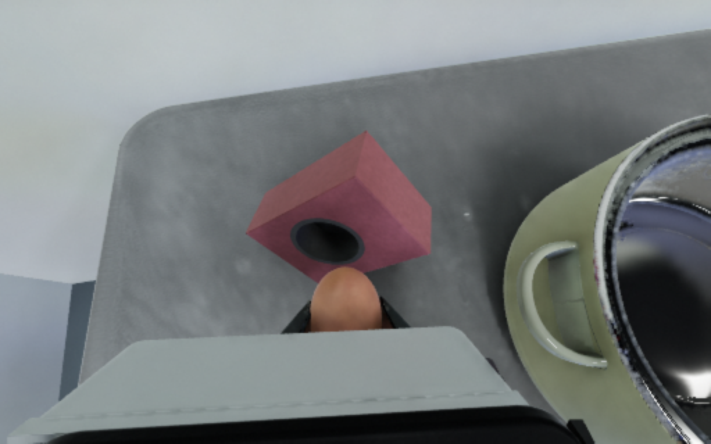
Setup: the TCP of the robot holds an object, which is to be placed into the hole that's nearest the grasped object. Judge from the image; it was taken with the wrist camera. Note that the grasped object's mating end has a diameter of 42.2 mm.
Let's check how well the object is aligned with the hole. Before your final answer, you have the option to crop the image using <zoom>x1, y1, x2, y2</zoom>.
<zoom>260, 190, 430, 360</zoom>
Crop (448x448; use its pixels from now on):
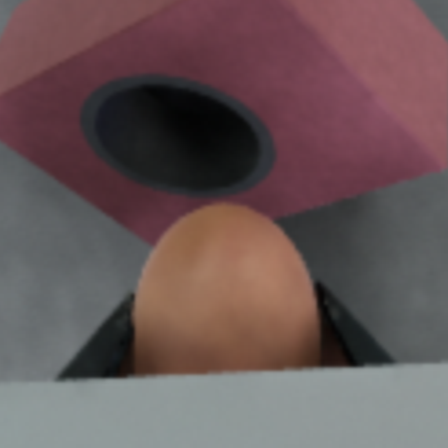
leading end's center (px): (222, 207)
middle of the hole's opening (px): (177, 141)
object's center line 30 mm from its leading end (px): (226, 335)
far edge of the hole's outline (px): (168, 185)
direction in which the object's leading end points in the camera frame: [-0.05, -0.89, 0.46]
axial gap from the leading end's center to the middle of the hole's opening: 17.6 mm
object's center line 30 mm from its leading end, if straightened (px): (196, 324)
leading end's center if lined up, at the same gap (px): (161, 199)
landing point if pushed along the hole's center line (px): (234, 148)
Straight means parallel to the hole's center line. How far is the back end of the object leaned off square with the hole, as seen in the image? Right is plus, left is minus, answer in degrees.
14°
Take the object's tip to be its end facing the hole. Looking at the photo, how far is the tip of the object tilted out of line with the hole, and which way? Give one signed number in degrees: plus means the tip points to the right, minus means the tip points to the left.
-14°
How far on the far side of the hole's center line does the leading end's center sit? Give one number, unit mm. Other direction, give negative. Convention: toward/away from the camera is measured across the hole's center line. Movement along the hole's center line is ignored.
-3.0
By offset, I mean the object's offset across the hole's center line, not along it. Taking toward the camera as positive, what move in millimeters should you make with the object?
-3.0 mm
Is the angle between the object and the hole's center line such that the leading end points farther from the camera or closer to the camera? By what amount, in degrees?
closer, 11 degrees
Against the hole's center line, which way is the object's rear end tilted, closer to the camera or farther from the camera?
farther
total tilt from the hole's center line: 18 degrees
